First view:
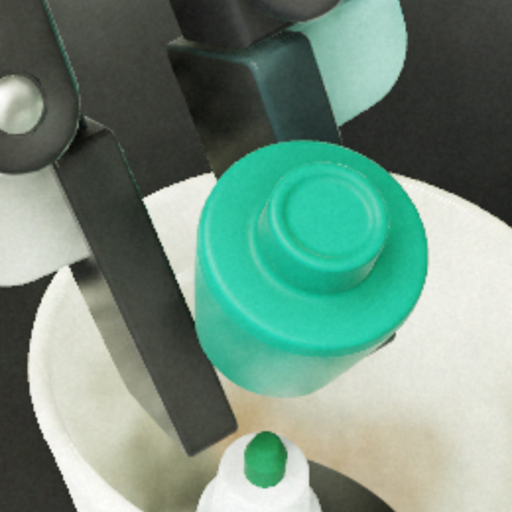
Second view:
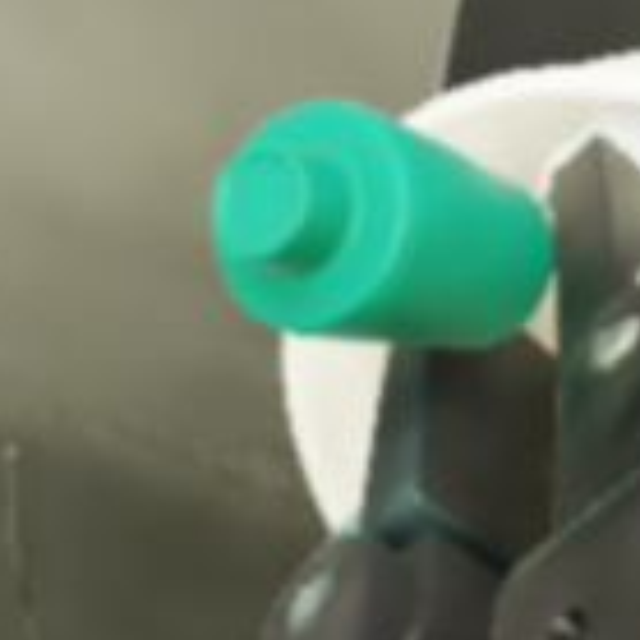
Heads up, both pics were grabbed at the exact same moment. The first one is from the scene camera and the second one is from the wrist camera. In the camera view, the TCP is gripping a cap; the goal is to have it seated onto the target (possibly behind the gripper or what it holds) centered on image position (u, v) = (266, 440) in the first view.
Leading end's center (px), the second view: (478, 260)
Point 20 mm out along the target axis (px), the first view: (268, 324)
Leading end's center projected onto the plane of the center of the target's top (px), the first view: (270, 438)
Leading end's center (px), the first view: (273, 323)
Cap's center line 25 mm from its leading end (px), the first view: (325, 238)
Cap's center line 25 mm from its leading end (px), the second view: (285, 203)
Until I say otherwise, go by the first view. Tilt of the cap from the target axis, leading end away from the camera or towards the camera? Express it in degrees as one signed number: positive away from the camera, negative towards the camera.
+27
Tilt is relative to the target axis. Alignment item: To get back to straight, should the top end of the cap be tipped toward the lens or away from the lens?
The top end should be tipped 27° away from the lens.
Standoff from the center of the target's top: 19.7 mm
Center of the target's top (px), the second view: (559, 201)
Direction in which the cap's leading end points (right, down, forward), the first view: [-0.04, 0.24, 0.97]
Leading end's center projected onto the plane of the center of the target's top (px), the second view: (555, 205)
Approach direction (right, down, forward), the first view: [0.08, 0.67, 0.74]
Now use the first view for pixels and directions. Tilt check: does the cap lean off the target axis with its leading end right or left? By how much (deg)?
Left, 9°
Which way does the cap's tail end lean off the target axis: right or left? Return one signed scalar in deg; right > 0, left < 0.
+9
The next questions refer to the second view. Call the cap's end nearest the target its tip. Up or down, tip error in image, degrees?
Down 25°
